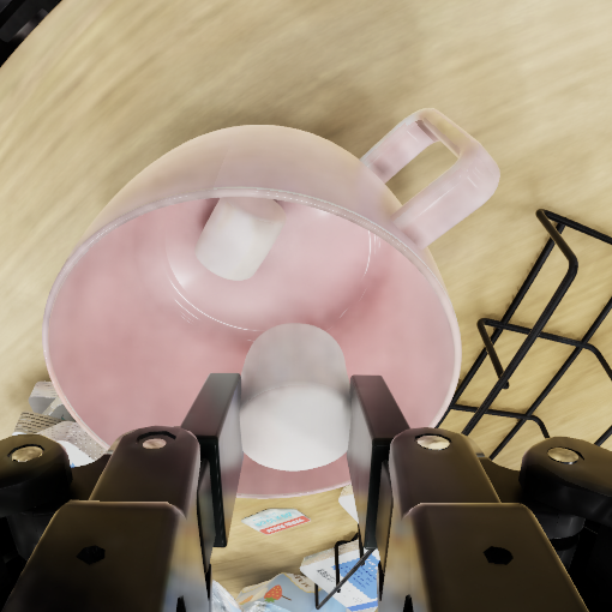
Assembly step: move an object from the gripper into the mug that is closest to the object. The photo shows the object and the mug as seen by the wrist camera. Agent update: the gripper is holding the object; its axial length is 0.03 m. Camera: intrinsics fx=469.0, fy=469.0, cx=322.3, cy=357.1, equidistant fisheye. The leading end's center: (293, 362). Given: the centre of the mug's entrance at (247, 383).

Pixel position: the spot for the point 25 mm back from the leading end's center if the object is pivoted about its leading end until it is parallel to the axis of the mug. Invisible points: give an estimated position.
(294, 435)

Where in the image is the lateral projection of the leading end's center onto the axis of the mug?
(247, 390)

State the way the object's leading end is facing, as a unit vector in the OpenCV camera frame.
[-0.06, -0.53, 0.85]

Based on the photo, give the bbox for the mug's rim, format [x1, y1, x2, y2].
[53, 189, 451, 488]

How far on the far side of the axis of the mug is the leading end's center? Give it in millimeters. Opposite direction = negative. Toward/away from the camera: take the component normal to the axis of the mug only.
-12.2

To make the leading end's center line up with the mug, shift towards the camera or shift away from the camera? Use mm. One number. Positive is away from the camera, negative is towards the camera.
+12.2

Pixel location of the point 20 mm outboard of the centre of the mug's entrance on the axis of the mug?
(243, 437)

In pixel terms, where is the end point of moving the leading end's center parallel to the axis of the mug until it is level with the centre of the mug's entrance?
(293, 355)

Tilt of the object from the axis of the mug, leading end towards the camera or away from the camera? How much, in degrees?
Away, 12°

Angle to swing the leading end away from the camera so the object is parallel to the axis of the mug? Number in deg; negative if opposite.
-12

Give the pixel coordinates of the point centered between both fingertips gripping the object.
(295, 414)

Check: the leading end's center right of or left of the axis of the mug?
Right

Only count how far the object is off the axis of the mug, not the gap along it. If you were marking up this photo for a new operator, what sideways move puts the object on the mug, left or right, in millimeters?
Left, 12.8 mm

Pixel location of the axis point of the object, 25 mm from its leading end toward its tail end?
(295, 420)
